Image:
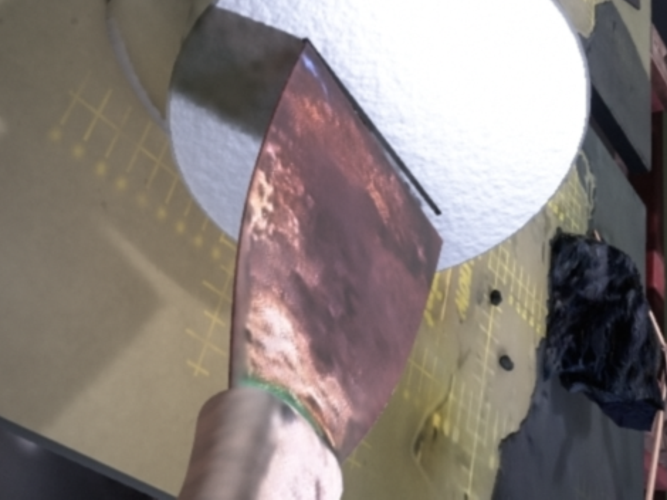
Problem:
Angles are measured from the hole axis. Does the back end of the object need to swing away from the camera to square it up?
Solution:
Yes

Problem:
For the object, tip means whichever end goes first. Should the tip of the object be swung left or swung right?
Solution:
It should be swung left.

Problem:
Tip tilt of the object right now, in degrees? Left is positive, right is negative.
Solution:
-15°

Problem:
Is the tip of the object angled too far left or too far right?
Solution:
Too far right
